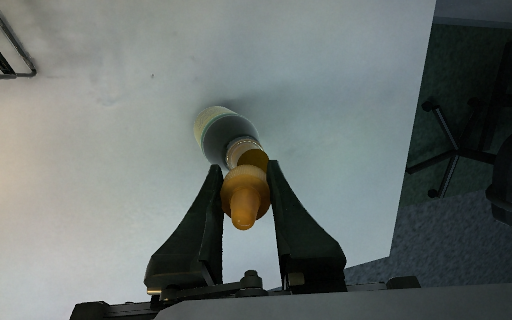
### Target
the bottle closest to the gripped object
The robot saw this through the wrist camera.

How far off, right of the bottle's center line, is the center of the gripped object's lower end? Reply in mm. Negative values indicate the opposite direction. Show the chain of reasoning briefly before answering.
Leading end at (246, 187), bottle at (253, 165)
Gap along the axis ≈ 20.1 mm
Pushed straight on, it lands at (238, 176)
Its miss has a component of 15.4 px left
Scale that way ≈ 1.35 px/mm
Offset = 15.4 / 1.35 = 11.4 mm
Answer: -11.4

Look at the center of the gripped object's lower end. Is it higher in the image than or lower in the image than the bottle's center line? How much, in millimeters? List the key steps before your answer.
Leading end at (246, 187), bottle at (253, 165)
Gap along the axis ≈ 20.1 mm
Pushed straight on, it lands at (238, 176)
Its miss has a component of 9.0 px down in the image
Scale that way ≈ 1.31 px/mm
Offset = 9.0 / 1.31 = 6.9 mm
Answer: lower, 6.9 mm

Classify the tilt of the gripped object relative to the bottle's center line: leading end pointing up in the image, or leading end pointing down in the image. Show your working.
Leading end at (246, 187)
30 mm back along its center line: (244, 208)
If it were straight, that would be at (262, 209)
The difference has a component of 2.4 px up in the image
At about 1.68 px/mm, that's 2.4 / 1.68 = 1.4 mm
Its rear end leans asin(1.4 / 30) = 3° that way, so its leading end points down in the image
Answer: down

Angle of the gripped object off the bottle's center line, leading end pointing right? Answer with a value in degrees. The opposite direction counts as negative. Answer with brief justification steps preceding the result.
Leading end at (246, 187)
30 mm back along its center line: (244, 208)
If it were straight, that would be at (262, 209)
The difference has a component of 17.6 px left
At about 1.81 px/mm, that's 17.6 / 1.81 = 9.7 mm
Its rear end leans asin(9.7 / 30) = 19° that way, so its leading end points right
Answer: 19
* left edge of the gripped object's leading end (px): (222, 187)
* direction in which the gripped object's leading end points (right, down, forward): [0.00, -0.26, 0.97]
